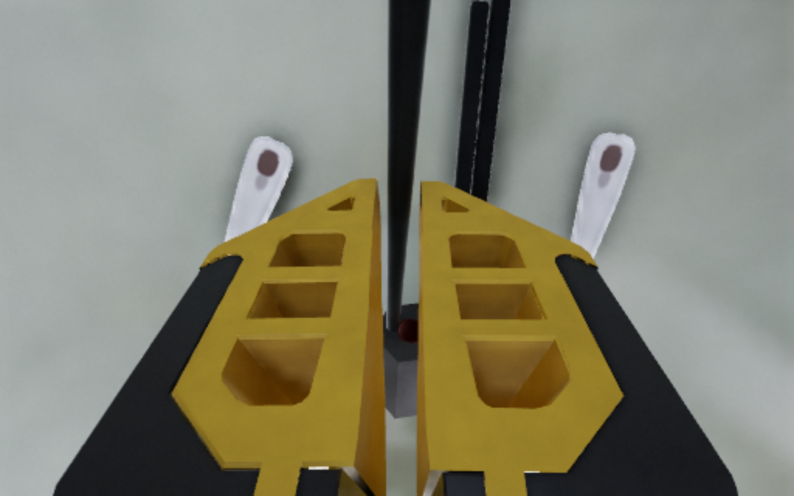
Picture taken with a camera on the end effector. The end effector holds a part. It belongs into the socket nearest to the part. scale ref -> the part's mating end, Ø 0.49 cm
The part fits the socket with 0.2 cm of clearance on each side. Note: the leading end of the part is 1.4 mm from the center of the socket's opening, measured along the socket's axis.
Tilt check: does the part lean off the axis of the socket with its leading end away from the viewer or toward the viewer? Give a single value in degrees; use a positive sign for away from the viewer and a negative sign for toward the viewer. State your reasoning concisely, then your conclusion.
Leading end at (392, 327)
50 mm back along its center line: (397, 234)
If it were straight, that would be at (397, 216)
The difference has a component of 17.1 px toward the viewer
At about 2.69 px/mm, that's 17.1 / 2.69 = 6.4 mm
Its tail end leans asin(6.4 / 50) = 7° that way, so its leading end points away from the viewer
Answer: 7
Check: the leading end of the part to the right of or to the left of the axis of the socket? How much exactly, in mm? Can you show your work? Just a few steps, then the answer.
Leading end at (392, 327), socket at (411, 330)
Gap along the axis ≈ 1.4 mm
Pushed straight in, it lands at (392, 329)
Its miss has a component of 18.7 px to the left
Scale that way ≈ 2.95 px/mm
Offset = 18.7 / 2.95 = 6.3 mm
Answer: 6.3 mm left
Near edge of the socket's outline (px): (411, 341)
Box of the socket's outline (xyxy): [398, 319, 424, 342]
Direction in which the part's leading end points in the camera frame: [-0.03, 0.60, 0.80]
